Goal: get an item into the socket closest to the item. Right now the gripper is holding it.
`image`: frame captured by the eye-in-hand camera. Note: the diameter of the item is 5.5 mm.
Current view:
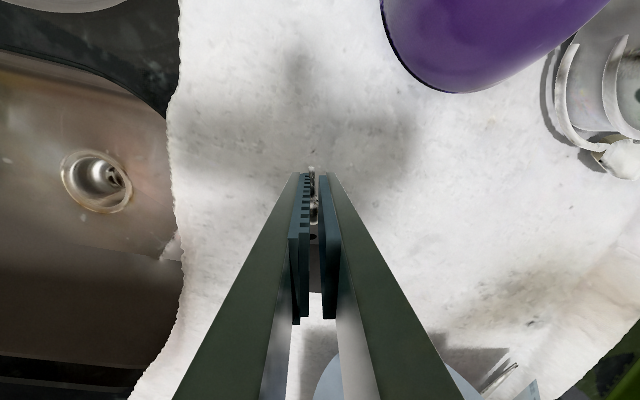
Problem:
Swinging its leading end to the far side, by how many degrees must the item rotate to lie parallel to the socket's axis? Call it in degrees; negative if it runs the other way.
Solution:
-20
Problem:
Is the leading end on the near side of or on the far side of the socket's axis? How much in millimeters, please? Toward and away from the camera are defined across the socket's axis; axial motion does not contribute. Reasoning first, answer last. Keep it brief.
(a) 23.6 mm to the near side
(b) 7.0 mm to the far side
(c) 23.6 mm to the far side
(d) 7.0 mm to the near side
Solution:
Leading end at (313, 221), socket at (310, 236)
Gap along the axis ≈ 10.9 mm
Pushed straight in, it lands at (314, 243)
Its miss has a component of 7.3 px to the near side
Scale that way ≈ 1.04 px/mm
Offset = 7.3 / 1.04 = 7.0 mm
Answer: d
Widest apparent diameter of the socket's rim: 13 px
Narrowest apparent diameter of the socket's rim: 6 px
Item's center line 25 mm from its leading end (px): (311, 171)
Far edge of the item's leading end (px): (312, 217)
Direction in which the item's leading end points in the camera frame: [0.00, 0.79, 0.61]
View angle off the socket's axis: 62°
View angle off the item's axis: 46°
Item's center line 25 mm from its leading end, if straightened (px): (309, 163)
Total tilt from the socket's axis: 20°
